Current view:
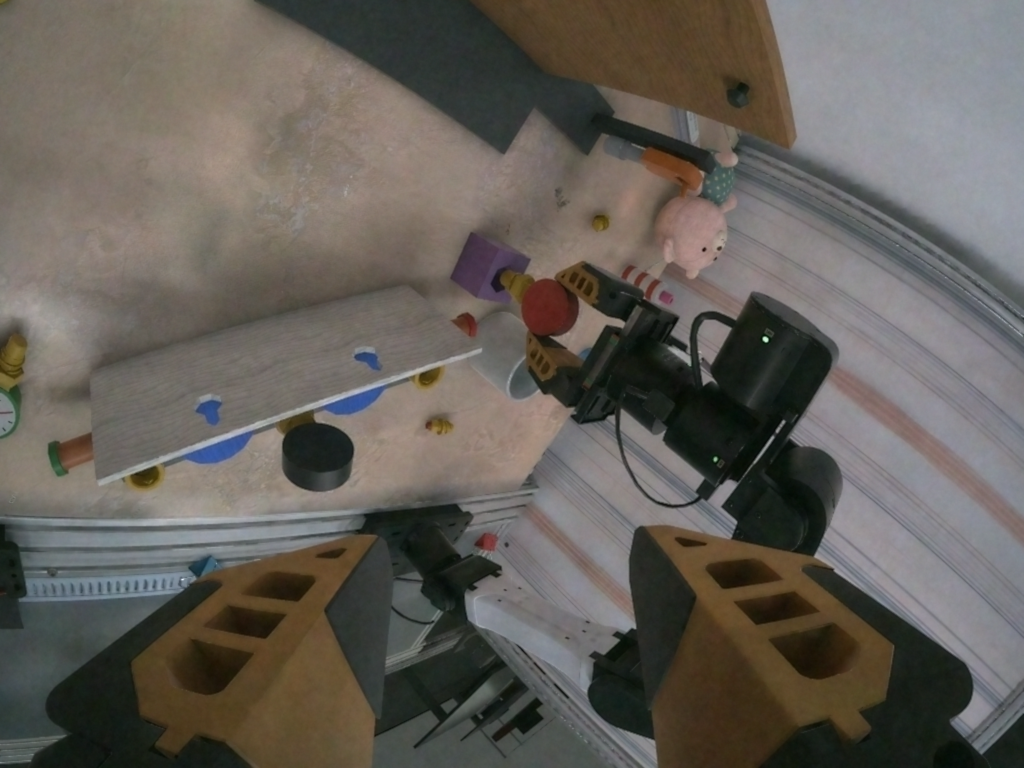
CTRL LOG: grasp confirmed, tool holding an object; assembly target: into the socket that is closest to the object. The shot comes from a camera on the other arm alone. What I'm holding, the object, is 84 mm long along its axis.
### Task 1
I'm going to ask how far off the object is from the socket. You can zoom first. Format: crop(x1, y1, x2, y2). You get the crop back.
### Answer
crop(460, 230, 590, 360)
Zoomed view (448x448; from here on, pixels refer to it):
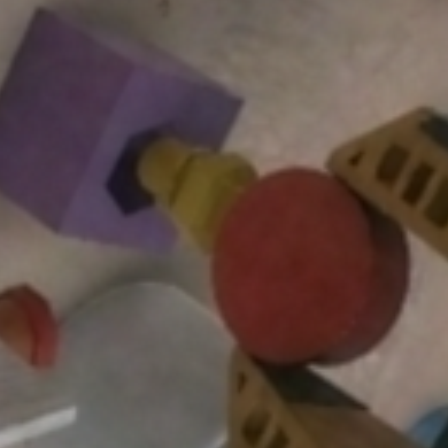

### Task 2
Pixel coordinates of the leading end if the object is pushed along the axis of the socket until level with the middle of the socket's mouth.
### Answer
[152, 157]

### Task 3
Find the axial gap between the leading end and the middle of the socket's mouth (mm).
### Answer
1.8

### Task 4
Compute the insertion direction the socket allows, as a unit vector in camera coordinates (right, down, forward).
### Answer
[-0.64, -0.56, 0.52]

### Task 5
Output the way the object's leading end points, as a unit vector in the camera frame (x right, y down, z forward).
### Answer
[-0.64, -0.57, 0.51]

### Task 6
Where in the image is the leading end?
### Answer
[157, 160]

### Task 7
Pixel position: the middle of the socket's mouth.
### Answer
[148, 169]

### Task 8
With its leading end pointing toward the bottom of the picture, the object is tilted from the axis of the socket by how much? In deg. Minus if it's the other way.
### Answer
-1
